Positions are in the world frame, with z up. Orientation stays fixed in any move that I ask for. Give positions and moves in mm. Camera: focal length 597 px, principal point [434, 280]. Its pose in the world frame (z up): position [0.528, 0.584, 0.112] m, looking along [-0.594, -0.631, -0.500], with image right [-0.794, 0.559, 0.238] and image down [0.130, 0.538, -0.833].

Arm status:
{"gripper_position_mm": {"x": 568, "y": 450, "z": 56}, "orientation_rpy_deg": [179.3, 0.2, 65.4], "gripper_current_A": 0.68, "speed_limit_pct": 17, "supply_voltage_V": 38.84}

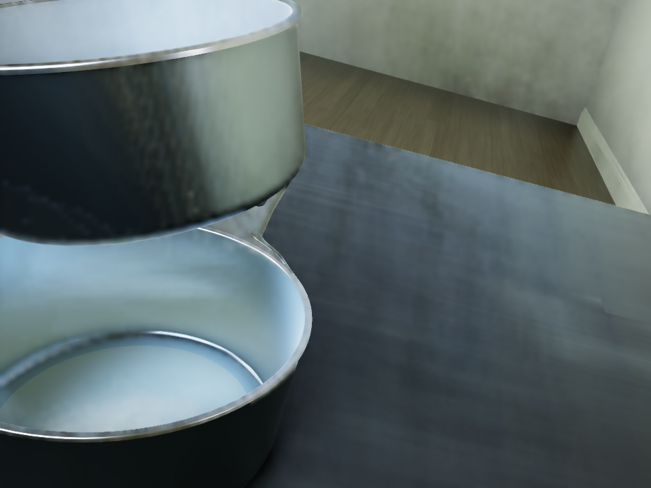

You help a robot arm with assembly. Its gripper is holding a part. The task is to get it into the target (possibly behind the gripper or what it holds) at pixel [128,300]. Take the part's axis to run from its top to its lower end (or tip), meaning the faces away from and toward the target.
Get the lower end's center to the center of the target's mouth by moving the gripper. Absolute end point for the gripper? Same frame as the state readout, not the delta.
{"x": 572, "y": 447, "z": 27}
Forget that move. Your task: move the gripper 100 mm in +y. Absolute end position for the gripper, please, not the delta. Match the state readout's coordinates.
{"x": 568, "y": 550, "z": 56}
